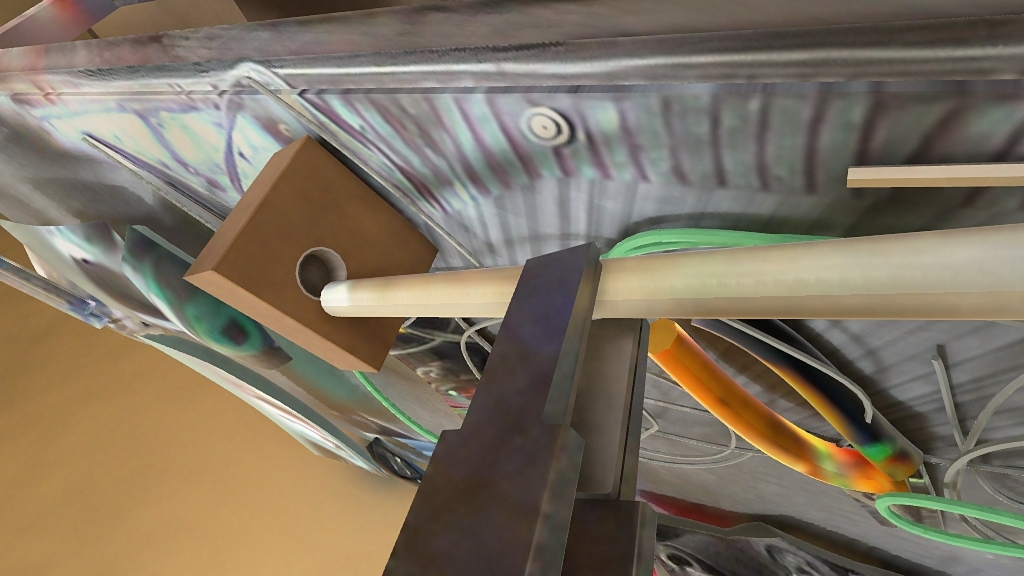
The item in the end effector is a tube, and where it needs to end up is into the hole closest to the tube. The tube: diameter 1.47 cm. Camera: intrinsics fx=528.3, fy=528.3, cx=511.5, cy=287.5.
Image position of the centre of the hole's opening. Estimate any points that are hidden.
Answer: (322, 273)
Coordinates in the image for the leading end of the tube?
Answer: (336, 298)
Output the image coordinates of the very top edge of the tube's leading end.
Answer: (333, 280)
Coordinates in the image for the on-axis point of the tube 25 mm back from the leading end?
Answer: (369, 297)
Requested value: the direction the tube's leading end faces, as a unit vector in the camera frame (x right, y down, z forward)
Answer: [-0.74, 0.03, 0.67]
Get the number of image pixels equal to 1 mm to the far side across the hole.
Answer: 2.3
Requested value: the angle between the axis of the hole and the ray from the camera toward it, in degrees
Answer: 27
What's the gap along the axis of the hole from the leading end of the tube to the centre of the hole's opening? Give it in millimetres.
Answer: 2 mm
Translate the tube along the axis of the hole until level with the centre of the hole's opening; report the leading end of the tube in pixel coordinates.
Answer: (333, 298)
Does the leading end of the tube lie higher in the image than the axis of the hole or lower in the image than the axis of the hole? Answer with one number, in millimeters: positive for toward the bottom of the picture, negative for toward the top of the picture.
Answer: +11
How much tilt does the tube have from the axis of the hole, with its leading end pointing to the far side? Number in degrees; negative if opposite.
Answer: -1
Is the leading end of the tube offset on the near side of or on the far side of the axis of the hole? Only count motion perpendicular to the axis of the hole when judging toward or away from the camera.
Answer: Far side
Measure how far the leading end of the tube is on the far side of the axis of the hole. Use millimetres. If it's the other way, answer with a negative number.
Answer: +3
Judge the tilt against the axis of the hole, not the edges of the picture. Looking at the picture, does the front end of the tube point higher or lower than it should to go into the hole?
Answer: higher
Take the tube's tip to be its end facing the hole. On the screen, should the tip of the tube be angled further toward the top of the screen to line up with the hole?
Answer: No
